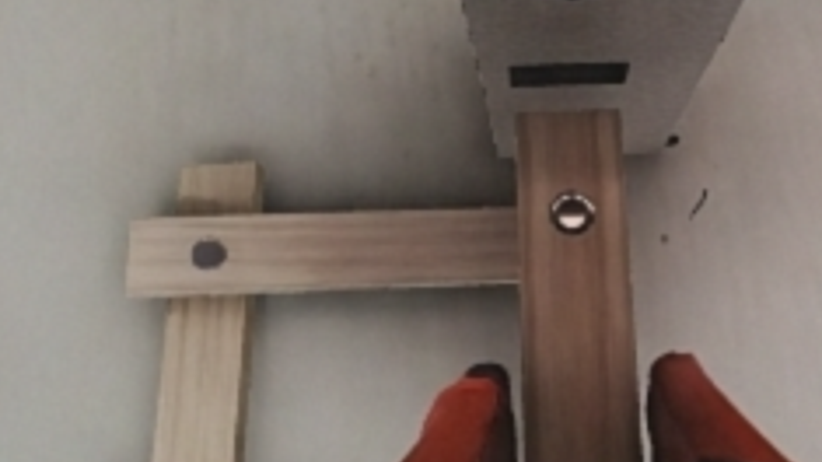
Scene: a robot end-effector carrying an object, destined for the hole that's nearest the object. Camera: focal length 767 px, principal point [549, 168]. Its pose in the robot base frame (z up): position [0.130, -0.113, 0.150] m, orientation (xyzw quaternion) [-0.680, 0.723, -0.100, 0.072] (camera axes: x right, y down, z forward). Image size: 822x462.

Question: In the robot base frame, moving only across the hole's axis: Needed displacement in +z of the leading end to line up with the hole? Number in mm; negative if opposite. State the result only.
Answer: -3
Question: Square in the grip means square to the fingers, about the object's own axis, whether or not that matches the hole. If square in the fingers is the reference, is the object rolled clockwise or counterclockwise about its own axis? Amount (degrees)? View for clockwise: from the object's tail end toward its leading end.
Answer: Clockwise, 2 degrees
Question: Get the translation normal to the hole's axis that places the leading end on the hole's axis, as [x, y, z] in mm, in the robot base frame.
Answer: [0.0, -0.7, -3.2]
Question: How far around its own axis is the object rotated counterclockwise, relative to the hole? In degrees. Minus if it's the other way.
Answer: 0
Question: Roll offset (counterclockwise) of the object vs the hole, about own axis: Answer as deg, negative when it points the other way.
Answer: 0
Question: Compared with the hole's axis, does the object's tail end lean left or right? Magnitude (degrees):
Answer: 0 degrees
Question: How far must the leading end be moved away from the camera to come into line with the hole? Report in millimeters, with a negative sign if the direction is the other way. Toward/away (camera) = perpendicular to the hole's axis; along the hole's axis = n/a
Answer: 3
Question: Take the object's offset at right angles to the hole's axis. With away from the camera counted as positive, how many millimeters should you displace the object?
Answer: 3 mm
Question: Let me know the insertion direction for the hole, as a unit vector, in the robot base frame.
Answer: [1.00, -0.03, 0.00]
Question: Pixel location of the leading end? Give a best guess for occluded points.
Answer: [566, 117]
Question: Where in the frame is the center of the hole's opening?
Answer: [568, 74]
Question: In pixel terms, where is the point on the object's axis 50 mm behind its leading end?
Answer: [581, 416]
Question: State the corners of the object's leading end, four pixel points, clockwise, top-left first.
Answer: [514, 111], [620, 107], [616, 122], [516, 125]
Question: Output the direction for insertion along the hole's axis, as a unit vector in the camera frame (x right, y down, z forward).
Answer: [-0.03, -0.97, 0.24]
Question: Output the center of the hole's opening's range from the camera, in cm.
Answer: 14.1 cm
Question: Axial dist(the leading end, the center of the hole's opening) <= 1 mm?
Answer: No
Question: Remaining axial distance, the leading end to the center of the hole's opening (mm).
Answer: 9 mm
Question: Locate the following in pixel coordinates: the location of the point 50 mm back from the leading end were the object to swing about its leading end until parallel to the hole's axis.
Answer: [578, 415]
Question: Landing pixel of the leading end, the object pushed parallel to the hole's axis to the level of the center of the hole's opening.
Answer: [565, 68]
